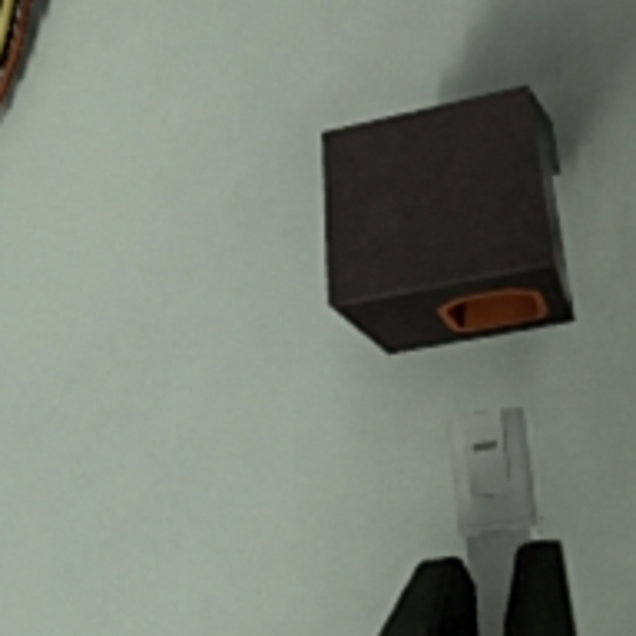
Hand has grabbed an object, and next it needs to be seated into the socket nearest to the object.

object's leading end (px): (489, 417)
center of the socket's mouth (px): (494, 312)
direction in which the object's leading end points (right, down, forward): [-0.11, -0.93, 0.34]
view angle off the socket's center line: 69°
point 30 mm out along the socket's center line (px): (522, 543)
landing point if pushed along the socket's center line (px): (477, 313)
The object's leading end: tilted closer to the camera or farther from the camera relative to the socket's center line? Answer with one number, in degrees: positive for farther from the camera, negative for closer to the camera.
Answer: -1
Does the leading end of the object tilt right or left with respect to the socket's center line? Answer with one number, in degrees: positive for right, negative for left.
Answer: 0
